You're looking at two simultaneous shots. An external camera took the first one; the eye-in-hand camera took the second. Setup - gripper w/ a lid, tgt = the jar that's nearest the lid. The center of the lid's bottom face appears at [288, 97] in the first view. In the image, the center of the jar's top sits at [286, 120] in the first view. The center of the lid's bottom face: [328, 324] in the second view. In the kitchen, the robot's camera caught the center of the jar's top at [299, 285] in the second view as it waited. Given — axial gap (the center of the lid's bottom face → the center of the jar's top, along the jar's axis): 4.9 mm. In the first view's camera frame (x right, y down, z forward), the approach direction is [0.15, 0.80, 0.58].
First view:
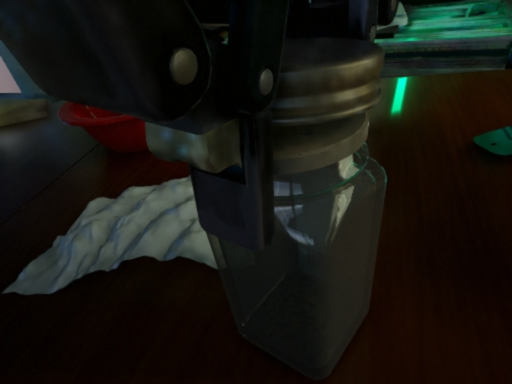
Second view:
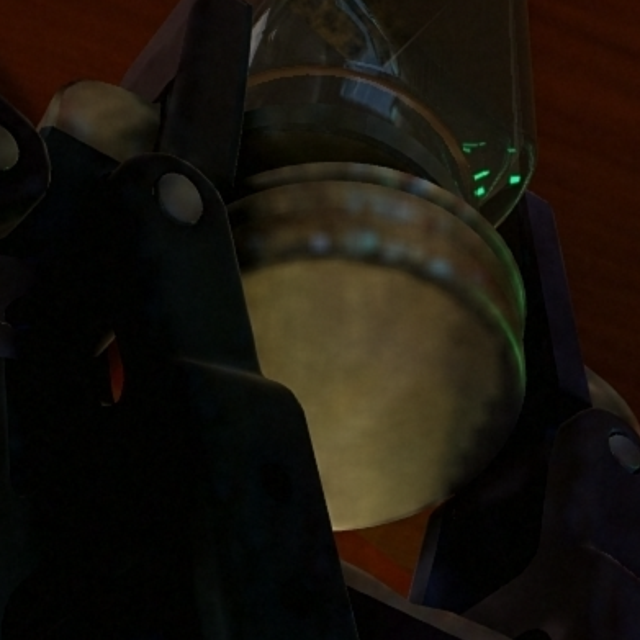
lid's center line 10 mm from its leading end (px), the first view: [287, 58]
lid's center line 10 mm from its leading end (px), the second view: [328, 392]
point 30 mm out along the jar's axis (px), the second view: [275, 481]
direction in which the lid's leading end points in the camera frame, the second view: [0.02, -0.63, 0.78]
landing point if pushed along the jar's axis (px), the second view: [330, 297]
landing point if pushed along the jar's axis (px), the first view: [290, 113]
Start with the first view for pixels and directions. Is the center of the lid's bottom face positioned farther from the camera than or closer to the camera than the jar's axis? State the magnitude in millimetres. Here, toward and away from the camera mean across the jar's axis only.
3.8 mm farther
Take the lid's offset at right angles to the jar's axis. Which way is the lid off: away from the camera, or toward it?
away
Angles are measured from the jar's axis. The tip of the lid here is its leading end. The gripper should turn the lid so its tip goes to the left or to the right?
So the tip goes to the right.
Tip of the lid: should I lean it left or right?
Right.
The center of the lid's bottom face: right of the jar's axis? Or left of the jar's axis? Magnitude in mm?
1.2 mm right
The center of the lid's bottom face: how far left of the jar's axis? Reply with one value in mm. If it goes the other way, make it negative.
-1.2
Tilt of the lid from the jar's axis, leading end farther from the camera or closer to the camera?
closer
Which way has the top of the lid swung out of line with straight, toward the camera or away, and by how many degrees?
Away from the camera, 4°
